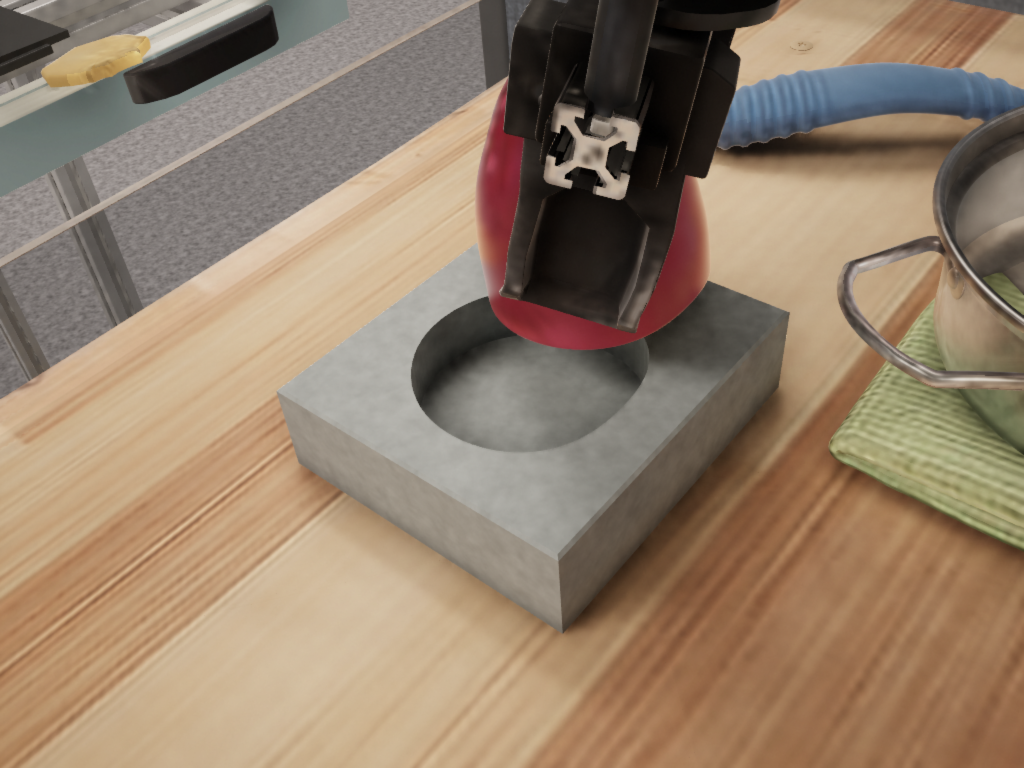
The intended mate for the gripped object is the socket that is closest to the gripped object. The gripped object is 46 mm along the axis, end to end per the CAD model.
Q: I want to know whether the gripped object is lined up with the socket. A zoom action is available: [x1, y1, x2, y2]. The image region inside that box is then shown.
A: [300, 0, 890, 590]
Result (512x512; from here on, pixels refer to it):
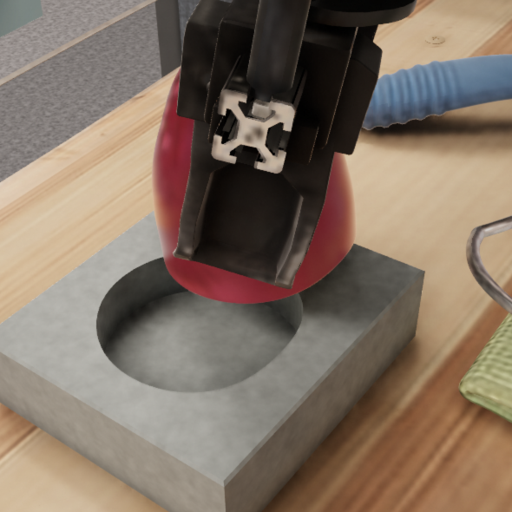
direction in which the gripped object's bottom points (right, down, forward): [0.15, 0.76, 0.63]
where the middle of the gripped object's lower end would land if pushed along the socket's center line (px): (258, 263)
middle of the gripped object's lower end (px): (258, 242)

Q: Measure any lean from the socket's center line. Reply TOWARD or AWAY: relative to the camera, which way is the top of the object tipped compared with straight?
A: AWAY

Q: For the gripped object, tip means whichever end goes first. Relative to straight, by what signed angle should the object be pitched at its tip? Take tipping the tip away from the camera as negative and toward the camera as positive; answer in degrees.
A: -3°
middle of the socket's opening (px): (198, 315)
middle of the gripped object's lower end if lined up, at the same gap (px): (197, 295)
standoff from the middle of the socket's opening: 6 mm

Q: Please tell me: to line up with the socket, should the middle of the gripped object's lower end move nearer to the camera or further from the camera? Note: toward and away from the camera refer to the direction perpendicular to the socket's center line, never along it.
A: nearer

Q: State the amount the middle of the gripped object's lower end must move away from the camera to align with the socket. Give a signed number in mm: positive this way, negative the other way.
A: -16
